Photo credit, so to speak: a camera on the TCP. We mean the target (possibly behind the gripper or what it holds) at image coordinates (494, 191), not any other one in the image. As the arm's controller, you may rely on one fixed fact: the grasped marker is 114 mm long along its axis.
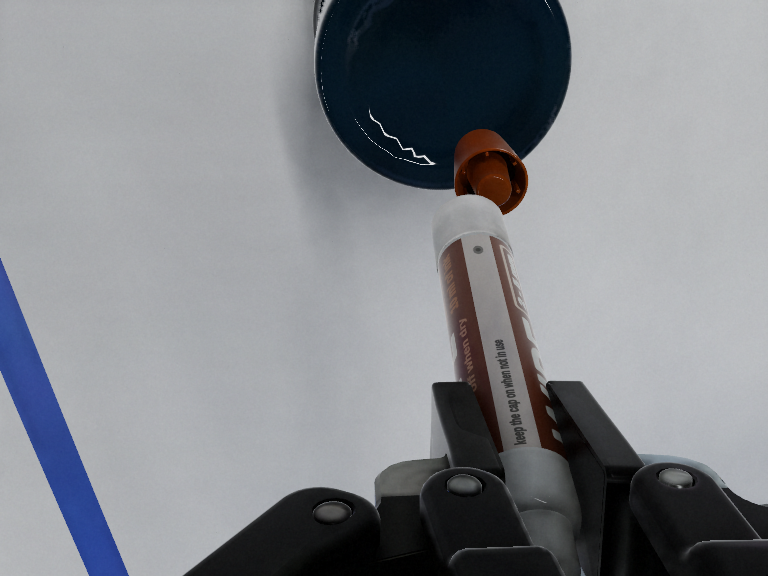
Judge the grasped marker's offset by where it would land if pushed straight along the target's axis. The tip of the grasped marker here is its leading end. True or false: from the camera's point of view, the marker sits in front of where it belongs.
False

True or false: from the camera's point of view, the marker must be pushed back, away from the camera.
False

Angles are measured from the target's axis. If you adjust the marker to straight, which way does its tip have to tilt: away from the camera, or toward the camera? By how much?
Away from the camera, 10 degrees

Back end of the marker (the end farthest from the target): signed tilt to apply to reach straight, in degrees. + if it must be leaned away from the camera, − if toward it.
-10°

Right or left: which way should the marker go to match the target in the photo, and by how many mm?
Right, 8.8 mm
